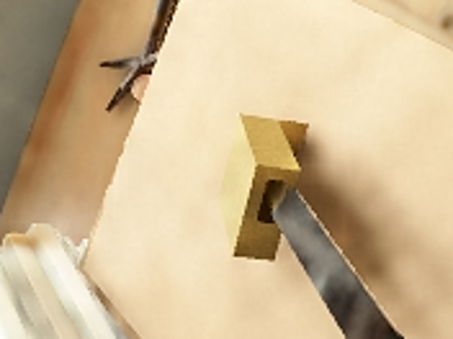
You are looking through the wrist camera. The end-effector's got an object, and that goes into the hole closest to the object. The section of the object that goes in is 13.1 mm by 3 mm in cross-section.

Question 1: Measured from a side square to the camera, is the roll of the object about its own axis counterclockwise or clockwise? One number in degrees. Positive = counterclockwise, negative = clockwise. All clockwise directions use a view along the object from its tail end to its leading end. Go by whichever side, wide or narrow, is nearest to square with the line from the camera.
22
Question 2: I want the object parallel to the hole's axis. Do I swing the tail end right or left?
left
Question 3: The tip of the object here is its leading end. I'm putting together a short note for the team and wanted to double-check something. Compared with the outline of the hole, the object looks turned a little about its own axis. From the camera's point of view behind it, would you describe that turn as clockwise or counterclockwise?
Clockwise
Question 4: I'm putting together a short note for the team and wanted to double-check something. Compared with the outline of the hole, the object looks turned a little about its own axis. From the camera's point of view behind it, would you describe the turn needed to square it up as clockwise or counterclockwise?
Counterclockwise
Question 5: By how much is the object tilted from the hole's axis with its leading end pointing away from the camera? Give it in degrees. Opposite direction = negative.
5
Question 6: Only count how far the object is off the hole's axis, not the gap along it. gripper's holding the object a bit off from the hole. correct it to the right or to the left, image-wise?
to the left
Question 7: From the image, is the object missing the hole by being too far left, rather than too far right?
No
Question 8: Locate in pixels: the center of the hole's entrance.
(271, 202)
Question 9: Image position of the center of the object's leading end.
(284, 201)
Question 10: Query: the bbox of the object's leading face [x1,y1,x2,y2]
[269, 185, 298, 217]
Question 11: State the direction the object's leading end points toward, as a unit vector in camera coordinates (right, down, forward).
[-0.32, -0.21, 0.92]
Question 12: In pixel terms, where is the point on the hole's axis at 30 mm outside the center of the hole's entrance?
(288, 246)
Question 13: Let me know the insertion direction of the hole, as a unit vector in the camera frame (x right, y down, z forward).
[-0.26, -0.31, 0.91]
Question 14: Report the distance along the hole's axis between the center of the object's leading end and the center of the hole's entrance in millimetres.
1 mm
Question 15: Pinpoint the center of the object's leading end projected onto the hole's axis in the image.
(272, 203)
